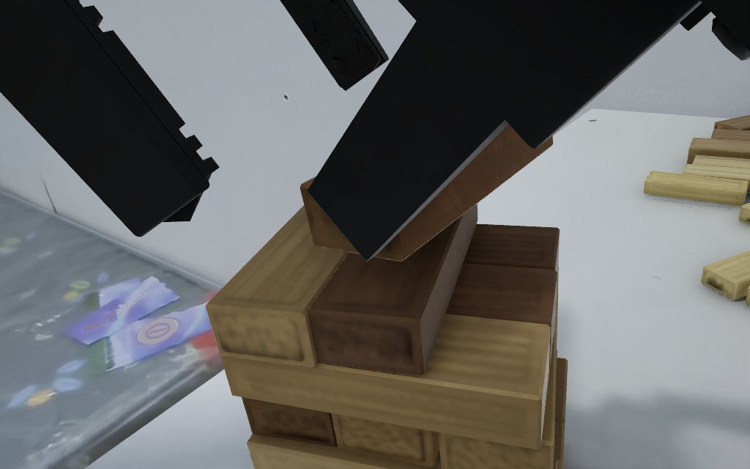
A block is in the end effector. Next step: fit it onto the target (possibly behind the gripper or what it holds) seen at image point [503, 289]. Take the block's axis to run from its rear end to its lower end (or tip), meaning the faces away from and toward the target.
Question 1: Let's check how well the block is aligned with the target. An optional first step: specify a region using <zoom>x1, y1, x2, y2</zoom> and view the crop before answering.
<zoom>270, 50, 620, 400</zoom>
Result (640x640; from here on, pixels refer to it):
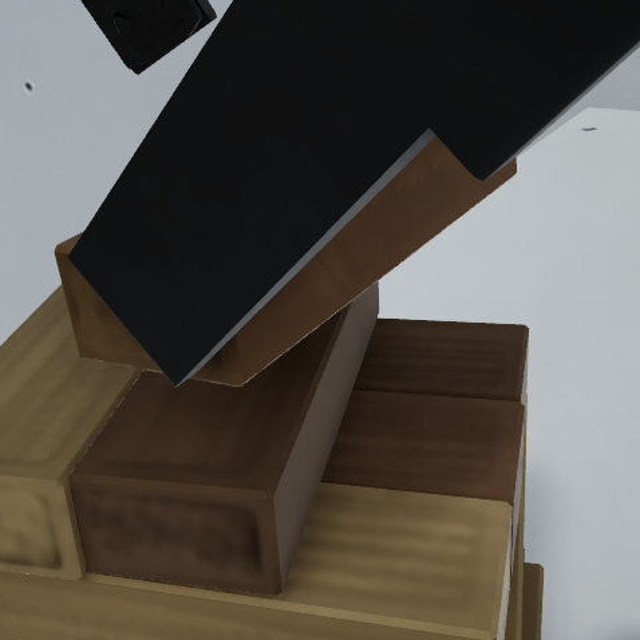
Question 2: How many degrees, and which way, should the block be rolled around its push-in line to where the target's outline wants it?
19° counterclockwise.
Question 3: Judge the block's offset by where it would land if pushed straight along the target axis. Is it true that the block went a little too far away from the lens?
Yes
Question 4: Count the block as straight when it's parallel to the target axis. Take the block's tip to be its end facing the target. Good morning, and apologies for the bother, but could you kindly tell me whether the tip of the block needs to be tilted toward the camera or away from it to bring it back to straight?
Away
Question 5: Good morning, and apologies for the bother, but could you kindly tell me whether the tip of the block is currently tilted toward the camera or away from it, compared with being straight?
Toward
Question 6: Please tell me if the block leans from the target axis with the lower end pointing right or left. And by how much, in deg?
4 deg right
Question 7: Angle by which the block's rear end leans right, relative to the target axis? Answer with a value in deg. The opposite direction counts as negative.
-4
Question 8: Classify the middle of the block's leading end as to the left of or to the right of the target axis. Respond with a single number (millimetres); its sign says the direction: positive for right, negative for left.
-11.4
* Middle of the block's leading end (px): (325, 256)
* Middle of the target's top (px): (425, 437)
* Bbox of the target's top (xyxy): [318, 386, 524, 499]
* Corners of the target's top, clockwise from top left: (352, 386), (524, 397), (515, 499), (318, 481)
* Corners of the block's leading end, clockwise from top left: (76, 360), (377, 172), (519, 175), (241, 391)
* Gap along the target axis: 21.9 mm
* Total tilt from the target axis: 5 deg
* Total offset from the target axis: 13.5 mm
